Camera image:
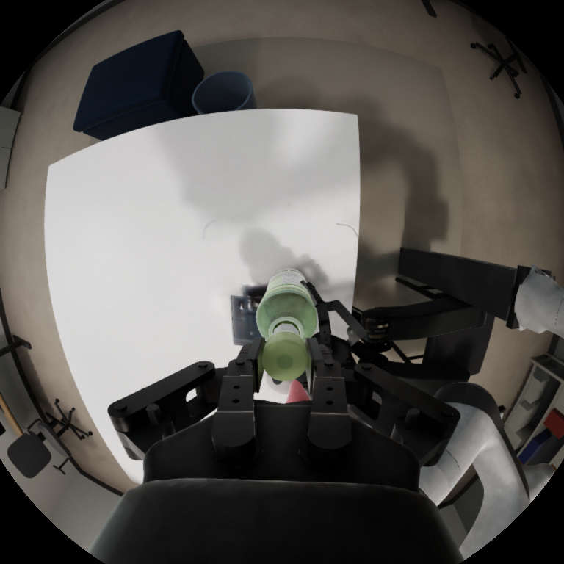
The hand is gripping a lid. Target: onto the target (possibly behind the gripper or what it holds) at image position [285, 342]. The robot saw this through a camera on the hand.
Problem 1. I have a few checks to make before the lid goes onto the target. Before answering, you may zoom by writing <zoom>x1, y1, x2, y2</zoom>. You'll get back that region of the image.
<zoom>250, 270, 350, 370</zoom>
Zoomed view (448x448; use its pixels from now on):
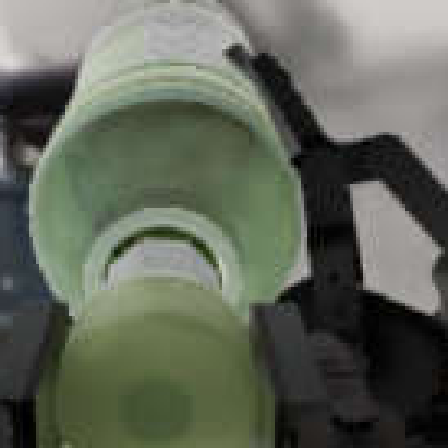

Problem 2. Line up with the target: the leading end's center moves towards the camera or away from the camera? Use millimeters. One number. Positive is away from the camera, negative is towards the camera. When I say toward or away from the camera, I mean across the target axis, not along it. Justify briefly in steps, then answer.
Leading end at (158, 364), target at (160, 322)
Gap along the axis ≈ 36.8 mm
Pushed straight on, it lands at (162, 268)
Its miss has a component of 54.7 px towards the camera
Scale that way ≈ 4.77 px/mm
Offset = 54.7 / 4.77 = 11.5 mm
Answer: +11.5

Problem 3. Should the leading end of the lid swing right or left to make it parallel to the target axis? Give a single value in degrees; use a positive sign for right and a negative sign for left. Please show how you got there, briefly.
Leading end at (158, 364)
10 mm back along its center line: (157, 389)
If it were straight, that would be at (156, 397)
The difference has a component of 0.2 px right
At about 6.91 px/mm, that's 0.2 / 6.91 = 0.0 mm
Its back end leans asin(0.0 / 10) = 0° that way
Answer: 0

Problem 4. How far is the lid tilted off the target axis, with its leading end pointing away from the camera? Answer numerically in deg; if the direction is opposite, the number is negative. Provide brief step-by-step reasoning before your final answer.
If it were straight, the lid would be seen about 29° from end-on
It's seen about 21° from end-on
Its back end leans 29 - 21 = 8° towards the camera, so its leading end points away from the camera
Answer: +8

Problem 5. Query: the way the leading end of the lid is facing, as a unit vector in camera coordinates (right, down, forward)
[0.03, -0.07, 1.00]

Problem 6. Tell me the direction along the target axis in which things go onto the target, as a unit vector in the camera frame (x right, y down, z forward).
[0.03, -0.21, 0.98]

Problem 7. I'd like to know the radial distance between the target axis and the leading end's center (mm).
11.5
